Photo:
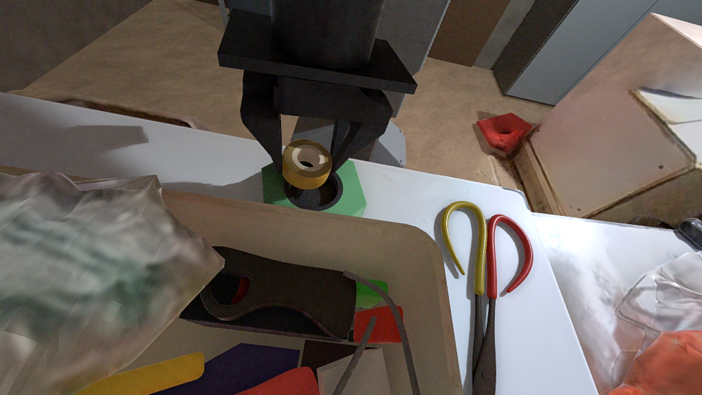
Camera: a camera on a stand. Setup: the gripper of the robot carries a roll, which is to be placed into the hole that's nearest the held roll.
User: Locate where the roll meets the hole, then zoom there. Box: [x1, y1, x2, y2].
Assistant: [230, 100, 370, 240]
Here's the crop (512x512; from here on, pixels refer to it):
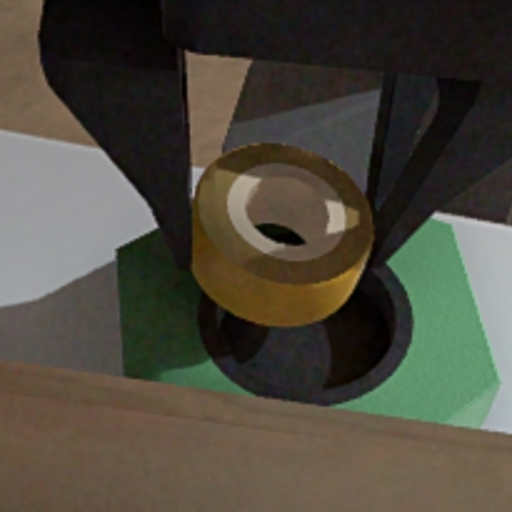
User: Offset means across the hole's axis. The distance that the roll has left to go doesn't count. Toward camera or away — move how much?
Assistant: 13.4 mm toward the camera.
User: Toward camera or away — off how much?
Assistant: 13.4 mm away from the camera.
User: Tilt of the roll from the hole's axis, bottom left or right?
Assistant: left
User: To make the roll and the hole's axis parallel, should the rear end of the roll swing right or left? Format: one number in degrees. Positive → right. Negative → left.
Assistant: -9
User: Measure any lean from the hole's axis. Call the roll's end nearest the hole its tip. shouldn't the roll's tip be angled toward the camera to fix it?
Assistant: yes
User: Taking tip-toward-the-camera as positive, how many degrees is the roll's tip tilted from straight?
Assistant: -3 degrees
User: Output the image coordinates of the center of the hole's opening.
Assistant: (308, 314)
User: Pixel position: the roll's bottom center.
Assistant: (273, 255)
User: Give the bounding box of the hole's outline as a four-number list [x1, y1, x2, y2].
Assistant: [216, 244, 395, 391]
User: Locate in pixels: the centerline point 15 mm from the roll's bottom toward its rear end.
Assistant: (285, 219)
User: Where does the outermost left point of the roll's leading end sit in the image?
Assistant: (186, 241)
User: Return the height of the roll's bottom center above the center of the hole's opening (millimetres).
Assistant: 5.7 mm
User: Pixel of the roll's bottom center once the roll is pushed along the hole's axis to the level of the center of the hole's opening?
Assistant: (273, 269)
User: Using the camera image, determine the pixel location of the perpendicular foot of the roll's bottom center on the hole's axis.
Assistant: (309, 300)
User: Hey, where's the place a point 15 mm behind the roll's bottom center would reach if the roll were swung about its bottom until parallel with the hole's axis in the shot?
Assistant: (274, 215)
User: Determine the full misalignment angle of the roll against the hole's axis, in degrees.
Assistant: 10°
